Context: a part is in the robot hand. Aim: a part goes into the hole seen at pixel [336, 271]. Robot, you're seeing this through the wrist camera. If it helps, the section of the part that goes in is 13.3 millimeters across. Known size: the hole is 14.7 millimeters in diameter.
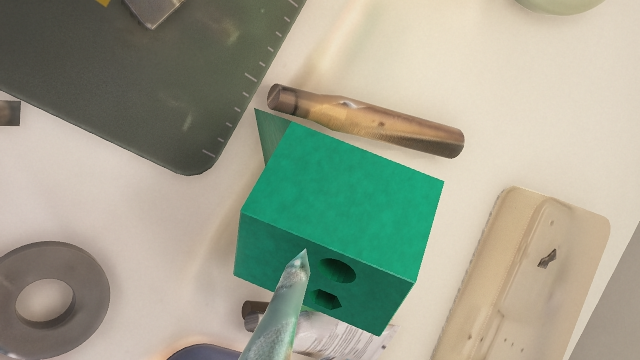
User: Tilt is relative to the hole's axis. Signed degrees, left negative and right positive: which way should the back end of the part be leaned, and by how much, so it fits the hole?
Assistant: -4°

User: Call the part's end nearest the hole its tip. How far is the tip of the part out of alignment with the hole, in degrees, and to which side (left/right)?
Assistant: 4 degrees, left

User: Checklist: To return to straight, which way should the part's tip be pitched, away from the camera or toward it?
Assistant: The tip should be pitched 4° toward the camera.

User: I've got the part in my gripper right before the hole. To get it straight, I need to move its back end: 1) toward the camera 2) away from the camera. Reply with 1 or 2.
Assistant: 2

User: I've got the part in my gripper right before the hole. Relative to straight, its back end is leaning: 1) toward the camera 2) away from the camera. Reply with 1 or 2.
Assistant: 1

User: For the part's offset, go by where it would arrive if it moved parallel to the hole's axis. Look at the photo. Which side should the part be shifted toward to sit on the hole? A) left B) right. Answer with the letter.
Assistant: B

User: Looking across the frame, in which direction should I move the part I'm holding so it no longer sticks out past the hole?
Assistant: To the right.

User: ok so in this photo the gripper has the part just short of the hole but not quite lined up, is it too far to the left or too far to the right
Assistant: too far to the left

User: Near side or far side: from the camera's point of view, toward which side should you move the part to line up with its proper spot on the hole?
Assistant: Far side

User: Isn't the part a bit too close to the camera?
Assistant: Yes
